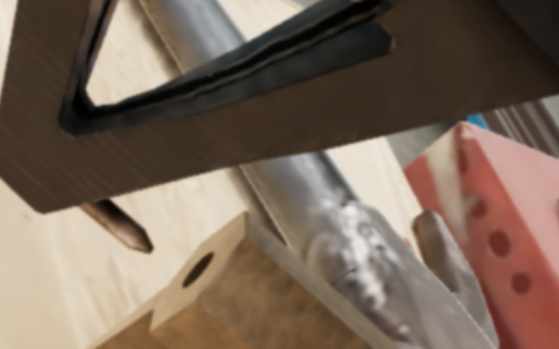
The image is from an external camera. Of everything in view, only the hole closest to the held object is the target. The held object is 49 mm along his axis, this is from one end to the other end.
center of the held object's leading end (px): (151, 251)
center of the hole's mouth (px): (197, 270)
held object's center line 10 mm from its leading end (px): (101, 209)
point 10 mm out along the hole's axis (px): (149, 228)
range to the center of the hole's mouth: 16.8 cm
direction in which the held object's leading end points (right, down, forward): [0.75, 0.63, 0.22]
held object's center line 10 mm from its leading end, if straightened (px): (102, 209)
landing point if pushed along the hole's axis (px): (185, 280)
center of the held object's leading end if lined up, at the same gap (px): (163, 240)
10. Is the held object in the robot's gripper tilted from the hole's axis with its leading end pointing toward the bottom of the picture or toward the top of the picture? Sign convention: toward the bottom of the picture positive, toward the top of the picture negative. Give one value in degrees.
-1
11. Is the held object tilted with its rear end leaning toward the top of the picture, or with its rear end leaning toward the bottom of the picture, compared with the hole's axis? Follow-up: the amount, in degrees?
down, 1°
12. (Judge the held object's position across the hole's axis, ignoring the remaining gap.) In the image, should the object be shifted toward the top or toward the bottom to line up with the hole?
Toward the top
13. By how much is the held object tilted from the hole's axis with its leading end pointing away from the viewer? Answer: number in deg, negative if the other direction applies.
-2
